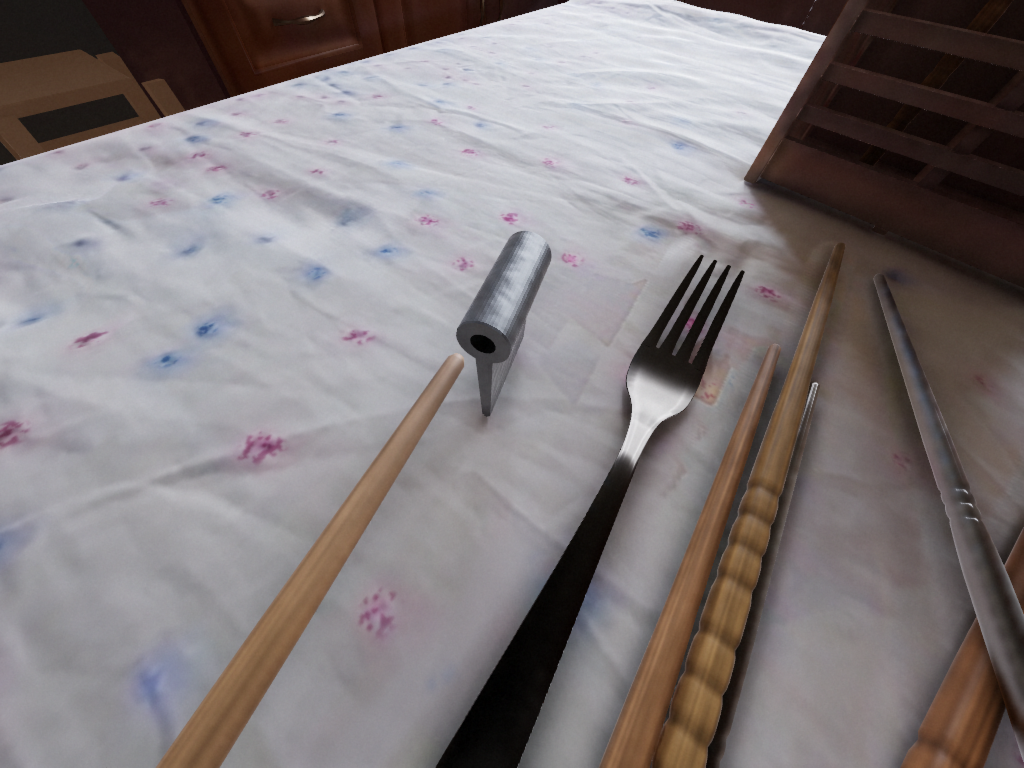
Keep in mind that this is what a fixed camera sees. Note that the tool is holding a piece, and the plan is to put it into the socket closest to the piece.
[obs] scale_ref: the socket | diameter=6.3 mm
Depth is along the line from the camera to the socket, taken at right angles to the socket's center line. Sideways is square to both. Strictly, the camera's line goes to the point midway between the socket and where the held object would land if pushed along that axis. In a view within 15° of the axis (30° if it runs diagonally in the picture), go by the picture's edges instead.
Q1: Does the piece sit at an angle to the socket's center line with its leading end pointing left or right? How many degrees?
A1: Right, 4°
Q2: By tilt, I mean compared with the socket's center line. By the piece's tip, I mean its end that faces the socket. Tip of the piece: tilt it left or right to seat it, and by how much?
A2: Left by 4°
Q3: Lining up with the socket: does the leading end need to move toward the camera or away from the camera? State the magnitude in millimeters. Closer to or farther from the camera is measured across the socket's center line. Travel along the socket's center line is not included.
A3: Away, 4 mm
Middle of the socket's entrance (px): (482, 344)
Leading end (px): (459, 357)
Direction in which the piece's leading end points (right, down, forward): [0.39, -0.76, 0.52]
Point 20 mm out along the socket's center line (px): (446, 416)
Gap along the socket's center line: 8 mm
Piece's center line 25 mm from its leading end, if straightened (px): (400, 466)
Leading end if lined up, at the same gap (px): (468, 372)
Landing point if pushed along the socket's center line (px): (474, 328)
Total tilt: 5°
